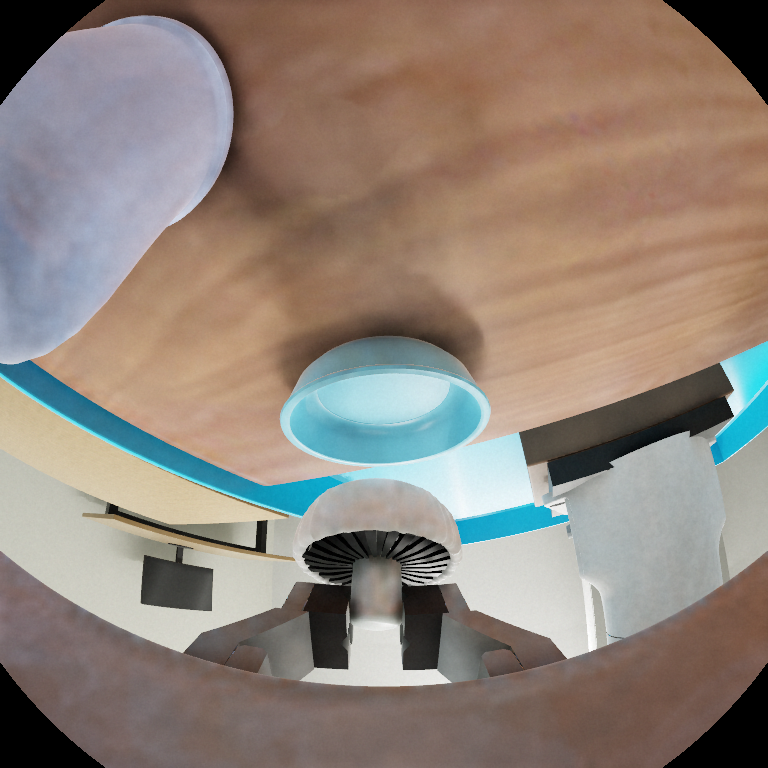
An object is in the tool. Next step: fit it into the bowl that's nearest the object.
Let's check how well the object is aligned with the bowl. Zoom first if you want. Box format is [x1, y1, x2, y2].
[120, 340, 520, 740]
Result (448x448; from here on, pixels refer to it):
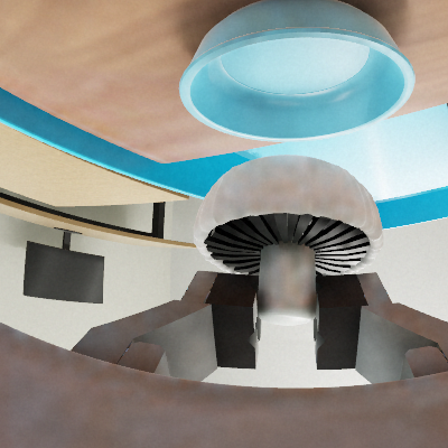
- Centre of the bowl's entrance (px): (298, 102)
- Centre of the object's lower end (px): (289, 192)
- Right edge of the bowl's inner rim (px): (402, 96)
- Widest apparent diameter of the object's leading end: 133 px
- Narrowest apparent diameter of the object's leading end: 73 px
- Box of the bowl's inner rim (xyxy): [189, 39, 405, 139]
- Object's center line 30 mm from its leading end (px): (287, 297)
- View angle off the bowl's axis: 64.2°
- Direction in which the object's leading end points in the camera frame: [0.01, -0.55, 0.83]
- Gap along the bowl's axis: 28.8 mm
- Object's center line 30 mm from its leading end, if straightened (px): (294, 302)
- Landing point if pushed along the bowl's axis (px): (285, 97)

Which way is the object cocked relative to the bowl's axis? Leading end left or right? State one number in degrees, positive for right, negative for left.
2.6

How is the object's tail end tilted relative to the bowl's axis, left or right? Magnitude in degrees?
Left, 2.6°

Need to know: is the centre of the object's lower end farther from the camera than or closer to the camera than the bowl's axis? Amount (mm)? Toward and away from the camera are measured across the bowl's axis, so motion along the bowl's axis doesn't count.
Closer, 3.6 mm

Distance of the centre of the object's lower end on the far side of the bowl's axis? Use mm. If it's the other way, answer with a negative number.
-3.6

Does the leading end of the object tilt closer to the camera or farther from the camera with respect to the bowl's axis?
Farther

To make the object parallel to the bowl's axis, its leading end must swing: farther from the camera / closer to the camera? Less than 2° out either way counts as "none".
Closer
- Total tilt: 22.4°
